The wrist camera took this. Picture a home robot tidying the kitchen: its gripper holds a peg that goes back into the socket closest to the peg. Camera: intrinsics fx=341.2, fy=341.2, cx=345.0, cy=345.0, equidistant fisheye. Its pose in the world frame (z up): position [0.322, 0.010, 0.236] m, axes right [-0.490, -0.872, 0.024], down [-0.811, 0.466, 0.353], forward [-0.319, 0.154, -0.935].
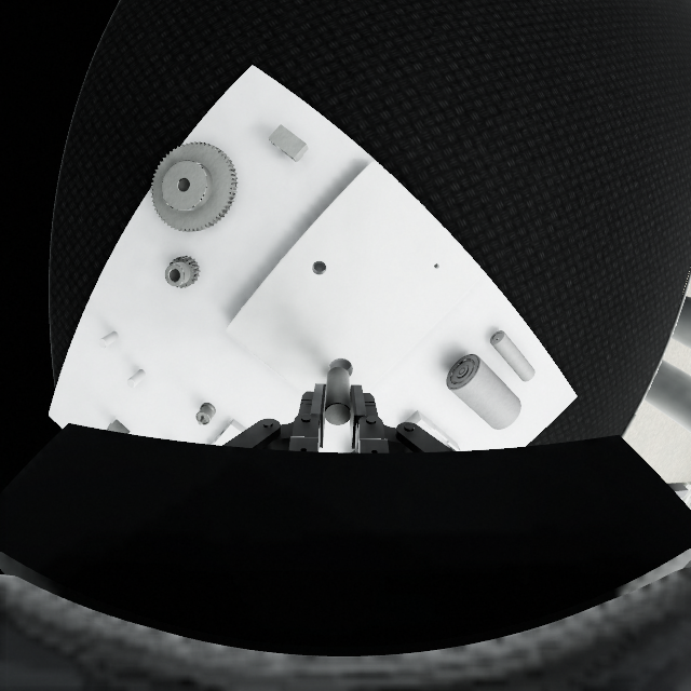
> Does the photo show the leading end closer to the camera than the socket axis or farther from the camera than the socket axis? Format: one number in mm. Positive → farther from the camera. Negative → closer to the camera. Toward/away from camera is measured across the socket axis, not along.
+5.1
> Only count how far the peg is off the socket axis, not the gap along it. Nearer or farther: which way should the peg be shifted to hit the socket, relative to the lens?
Nearer
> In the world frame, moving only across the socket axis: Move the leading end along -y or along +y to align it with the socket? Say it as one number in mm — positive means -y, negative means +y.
+4.1
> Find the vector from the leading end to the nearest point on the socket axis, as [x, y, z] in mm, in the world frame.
[3.5, -4.1, 0.0]
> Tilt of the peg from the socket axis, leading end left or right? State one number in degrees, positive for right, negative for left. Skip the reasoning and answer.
+1
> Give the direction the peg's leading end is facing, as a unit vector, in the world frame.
[0.01, -0.01, -1.00]
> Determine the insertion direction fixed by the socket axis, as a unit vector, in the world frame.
[0.00, 0.00, -1.00]
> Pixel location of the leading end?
(338, 376)
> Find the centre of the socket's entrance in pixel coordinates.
(340, 369)
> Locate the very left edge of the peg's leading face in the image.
(327, 376)
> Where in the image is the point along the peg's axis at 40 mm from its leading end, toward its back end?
(337, 406)
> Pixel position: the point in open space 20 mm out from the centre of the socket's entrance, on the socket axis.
(341, 382)
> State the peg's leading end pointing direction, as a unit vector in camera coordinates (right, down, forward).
[-0.01, -0.36, 0.93]
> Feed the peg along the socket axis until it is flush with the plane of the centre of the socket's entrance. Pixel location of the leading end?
(338, 376)
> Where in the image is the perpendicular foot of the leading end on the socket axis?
(340, 370)
